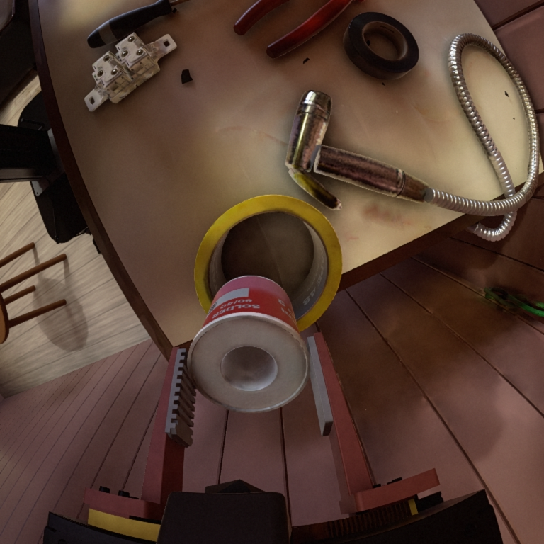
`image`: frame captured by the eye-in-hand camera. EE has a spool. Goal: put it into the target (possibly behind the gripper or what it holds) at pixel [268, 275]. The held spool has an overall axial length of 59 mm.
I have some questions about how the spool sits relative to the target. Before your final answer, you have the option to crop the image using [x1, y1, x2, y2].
[90, 160, 370, 440]
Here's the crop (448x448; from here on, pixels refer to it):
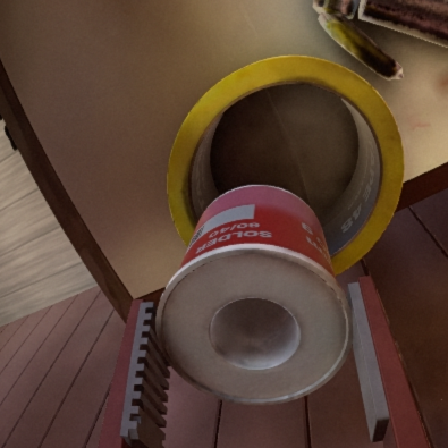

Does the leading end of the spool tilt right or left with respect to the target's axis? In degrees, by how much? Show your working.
Leading end at (259, 246)
50 mm back along its center line: (255, 320)
If it were straight, that would be at (251, 319)
The difference has a component of 3.5 px right
At about 3.43 px/mm, that's 3.5 / 3.43 = 1.0 mm
Its back end leans asin(1.0 / 50) = 1° that way, so its leading end points left
=> 1° left

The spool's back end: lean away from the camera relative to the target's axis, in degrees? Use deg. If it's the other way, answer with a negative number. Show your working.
Leading end at (259, 246)
50 mm back along its center line: (255, 320)
If it were straight, that would be at (251, 319)
The difference has a component of 0.2 px away from the camera
At about 2.76 px/mm, that's 0.2 / 2.76 = 0.1 mm
Its back end leans asin(0.1 / 50) = 0° that way
=> 0

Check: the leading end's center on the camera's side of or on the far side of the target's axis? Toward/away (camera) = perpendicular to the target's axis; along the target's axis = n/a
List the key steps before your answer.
Leading end at (259, 246), target at (285, 184)
Gap along the axis ≈ 11.9 mm
Pushed straight in, it lands at (260, 234)
Its miss has a component of 51.6 px away from the camera
Scale that way ≈ 2.28 px/mm
Offset = 51.6 / 2.28 = 22.6 mm
=> far side

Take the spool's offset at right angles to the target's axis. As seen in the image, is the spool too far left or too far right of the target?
Too far left

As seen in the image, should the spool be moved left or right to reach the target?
Right

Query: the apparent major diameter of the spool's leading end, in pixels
129

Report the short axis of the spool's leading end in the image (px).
116

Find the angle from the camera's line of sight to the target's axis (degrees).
17

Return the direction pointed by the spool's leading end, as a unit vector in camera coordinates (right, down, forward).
[-0.04, -0.29, 0.96]

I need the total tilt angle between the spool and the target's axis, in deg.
1
